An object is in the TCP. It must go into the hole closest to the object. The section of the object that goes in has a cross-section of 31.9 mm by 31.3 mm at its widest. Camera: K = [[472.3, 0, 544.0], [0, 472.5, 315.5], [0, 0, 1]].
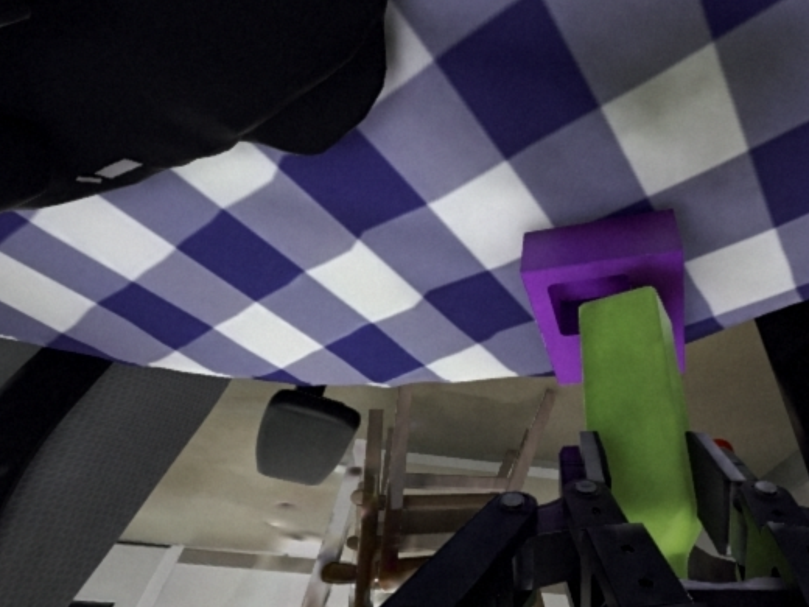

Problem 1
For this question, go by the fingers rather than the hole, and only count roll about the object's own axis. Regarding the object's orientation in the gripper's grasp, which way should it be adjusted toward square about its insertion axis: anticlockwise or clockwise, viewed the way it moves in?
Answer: Clockwise

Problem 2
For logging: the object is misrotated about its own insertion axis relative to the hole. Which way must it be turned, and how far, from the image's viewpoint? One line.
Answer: clockwise 13 degrees

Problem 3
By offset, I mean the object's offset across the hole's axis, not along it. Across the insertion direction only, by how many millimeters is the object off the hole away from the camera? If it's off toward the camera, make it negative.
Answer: -3.2 mm

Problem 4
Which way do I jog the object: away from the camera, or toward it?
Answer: away

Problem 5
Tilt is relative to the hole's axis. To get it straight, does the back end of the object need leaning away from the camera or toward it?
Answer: Toward the camera

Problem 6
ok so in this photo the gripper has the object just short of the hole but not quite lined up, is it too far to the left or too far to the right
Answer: too far to the right

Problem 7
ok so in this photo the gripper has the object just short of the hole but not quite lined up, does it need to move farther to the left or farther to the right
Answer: farther to the left
